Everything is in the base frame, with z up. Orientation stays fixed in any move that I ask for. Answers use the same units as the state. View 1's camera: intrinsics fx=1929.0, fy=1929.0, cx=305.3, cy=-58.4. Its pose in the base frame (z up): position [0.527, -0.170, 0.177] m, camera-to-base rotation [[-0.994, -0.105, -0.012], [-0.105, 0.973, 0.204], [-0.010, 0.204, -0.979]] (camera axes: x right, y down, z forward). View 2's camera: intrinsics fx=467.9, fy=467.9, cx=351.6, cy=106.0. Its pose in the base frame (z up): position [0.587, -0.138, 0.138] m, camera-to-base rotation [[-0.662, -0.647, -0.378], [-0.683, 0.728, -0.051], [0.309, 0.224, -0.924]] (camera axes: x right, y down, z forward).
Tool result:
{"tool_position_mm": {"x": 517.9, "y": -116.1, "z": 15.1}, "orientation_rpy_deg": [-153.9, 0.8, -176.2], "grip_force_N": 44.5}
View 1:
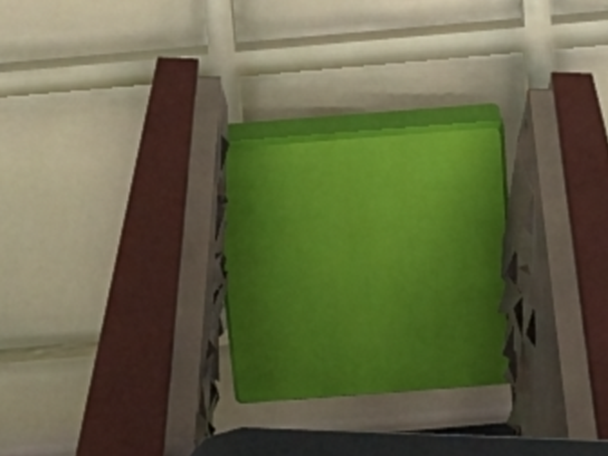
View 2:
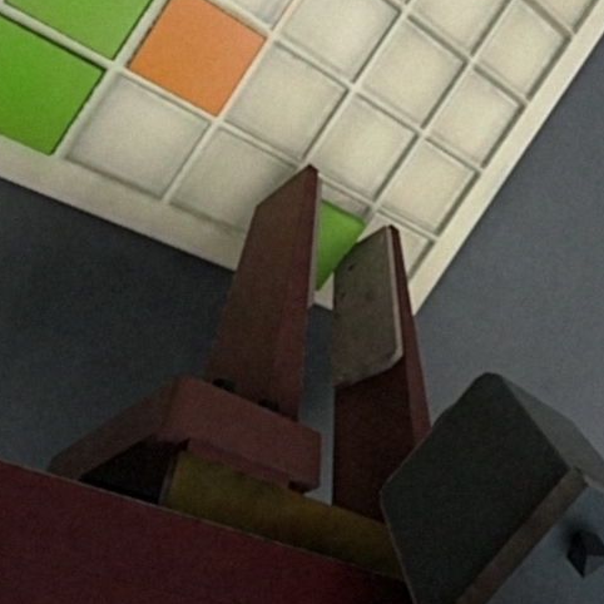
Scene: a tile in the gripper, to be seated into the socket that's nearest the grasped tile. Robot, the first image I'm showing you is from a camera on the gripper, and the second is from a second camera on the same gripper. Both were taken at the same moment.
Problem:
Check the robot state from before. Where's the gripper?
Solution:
{"x": 517.9, "y": -116.1, "z": 15.1}
